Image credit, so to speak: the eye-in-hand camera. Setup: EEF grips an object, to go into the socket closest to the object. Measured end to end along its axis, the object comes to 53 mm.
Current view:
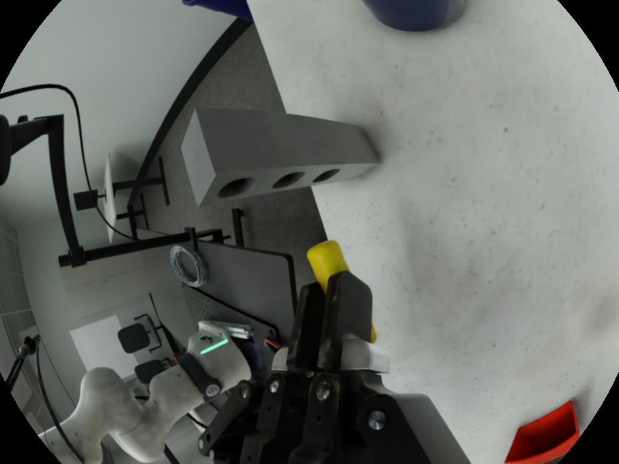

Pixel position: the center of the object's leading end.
(320, 243)

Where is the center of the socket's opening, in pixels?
(288, 180)

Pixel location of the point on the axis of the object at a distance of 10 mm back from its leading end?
(329, 265)

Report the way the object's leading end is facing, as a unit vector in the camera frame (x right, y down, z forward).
[-0.41, -0.91, 0.00]

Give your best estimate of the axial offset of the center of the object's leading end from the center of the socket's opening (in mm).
32.0

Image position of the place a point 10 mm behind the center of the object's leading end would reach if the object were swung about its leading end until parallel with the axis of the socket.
(329, 265)

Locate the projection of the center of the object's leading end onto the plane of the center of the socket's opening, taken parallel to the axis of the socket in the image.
(289, 177)

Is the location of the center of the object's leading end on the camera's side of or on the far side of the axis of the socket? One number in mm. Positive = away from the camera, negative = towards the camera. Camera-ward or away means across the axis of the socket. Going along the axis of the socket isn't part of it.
-3.5

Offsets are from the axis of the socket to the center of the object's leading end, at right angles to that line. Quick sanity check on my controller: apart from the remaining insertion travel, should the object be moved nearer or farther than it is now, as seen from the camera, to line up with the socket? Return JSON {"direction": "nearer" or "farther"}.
{"direction": "farther"}

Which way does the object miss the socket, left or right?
right

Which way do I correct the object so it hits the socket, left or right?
left

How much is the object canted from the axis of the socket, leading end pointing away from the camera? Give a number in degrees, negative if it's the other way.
-4.8
